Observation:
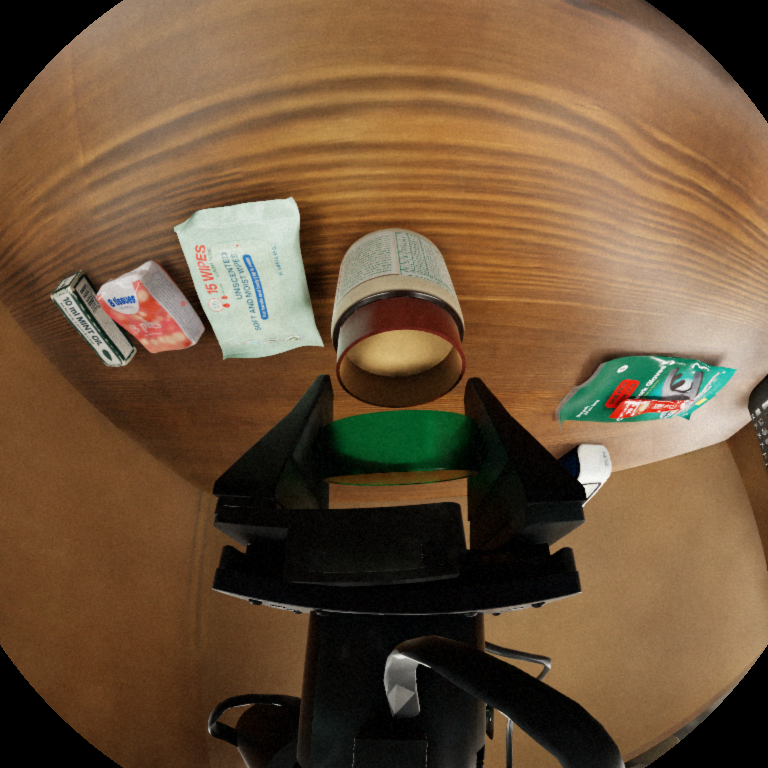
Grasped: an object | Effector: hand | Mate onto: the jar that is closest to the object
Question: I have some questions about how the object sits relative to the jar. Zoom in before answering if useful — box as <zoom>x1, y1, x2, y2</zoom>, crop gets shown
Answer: <zoom>250, 260, 510, 520</zoom>
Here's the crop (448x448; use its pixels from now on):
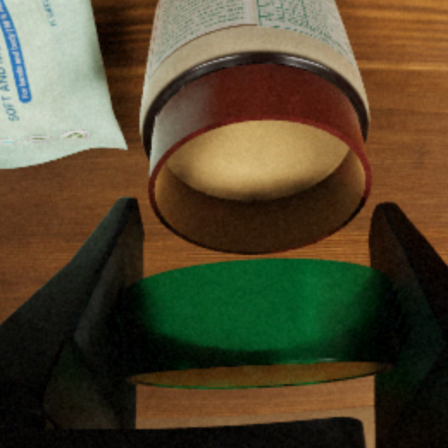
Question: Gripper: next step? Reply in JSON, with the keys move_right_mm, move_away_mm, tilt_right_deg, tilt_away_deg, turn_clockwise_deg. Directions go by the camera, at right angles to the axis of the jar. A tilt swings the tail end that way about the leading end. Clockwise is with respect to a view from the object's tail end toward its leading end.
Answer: {"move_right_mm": 2.8, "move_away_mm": -8.5, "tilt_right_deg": 1, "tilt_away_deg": -14, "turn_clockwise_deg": 0}
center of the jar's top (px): (261, 196)
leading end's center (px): (257, 297)
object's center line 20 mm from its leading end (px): (261, 377)
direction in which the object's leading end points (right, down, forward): [-0.03, -0.93, 0.38]
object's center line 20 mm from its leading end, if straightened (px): (262, 373)
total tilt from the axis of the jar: 14°
